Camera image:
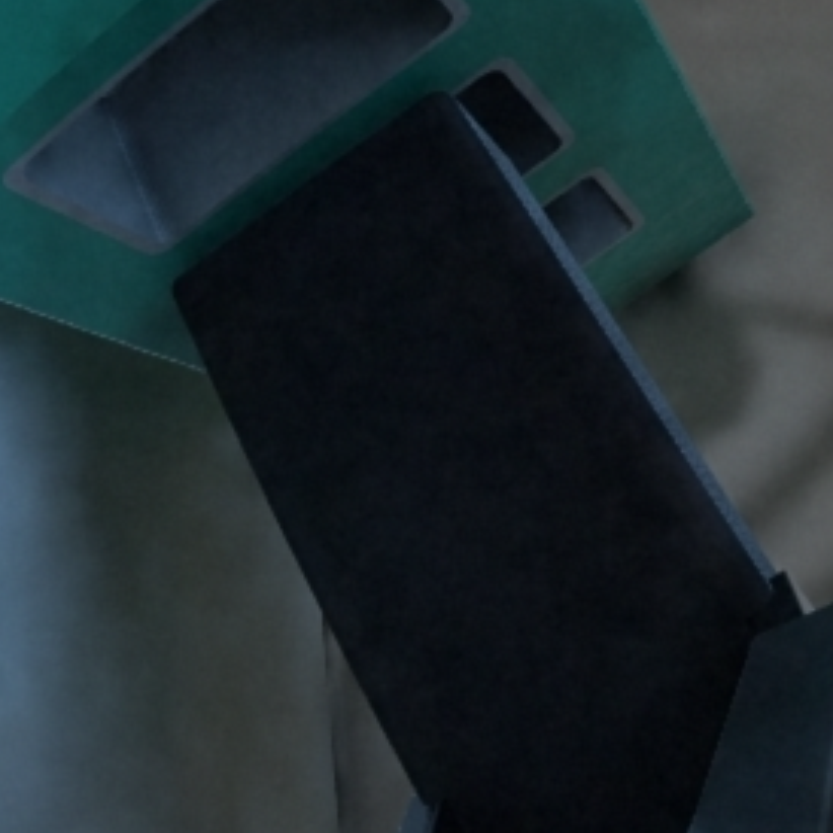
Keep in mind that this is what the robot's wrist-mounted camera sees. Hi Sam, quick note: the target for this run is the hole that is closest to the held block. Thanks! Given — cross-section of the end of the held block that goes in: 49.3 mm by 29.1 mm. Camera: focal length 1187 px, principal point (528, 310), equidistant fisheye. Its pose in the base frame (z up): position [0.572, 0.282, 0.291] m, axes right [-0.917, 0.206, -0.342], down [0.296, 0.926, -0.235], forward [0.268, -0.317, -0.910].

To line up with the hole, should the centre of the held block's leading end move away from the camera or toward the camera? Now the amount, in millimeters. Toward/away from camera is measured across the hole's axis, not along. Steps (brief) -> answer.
Leading end at (339, 213), hole at (399, 204)
Gap along the axis ≈ 0.6 mm
Pushed straight in, it lands at (338, 209)
Its miss has a component of 25.7 px toward the camera
Scale that way ≈ 3.36 px/mm
Offset = 25.7 / 3.36 = 7.6 mm
So: away, 7.6 mm

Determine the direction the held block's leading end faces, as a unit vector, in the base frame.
[0.31, -0.95, 0.01]

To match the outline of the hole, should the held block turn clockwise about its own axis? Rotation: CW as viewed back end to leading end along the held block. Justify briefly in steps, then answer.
Across its leading end, its midline runs from (214, 305) to (473, 117)
Matched to the hole, that would run from (218, 306) to (470, 115)
So it's rolled about 2° clockwise
So: no

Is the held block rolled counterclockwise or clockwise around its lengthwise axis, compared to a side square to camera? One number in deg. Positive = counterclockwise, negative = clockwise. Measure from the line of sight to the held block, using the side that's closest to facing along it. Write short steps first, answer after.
Across its leading end, its midline runs from (214, 305) to (473, 117)
Square to the camera, that would run from (198, 292) to (482, 135)
So it's rolled about 13° counterclockwise
So: 13

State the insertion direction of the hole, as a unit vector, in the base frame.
[0.31, -0.95, 0.00]

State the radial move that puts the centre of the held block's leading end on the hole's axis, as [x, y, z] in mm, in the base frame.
[-6.1, -2.0, -9.6]

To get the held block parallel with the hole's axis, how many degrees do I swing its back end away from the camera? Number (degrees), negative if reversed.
0
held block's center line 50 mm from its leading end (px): (500, 499)
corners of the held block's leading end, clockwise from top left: (162, 279), (436, 76), (503, 153), (259, 327)
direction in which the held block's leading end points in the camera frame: [-0.49, -0.79, 0.38]
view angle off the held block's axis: 59 degrees
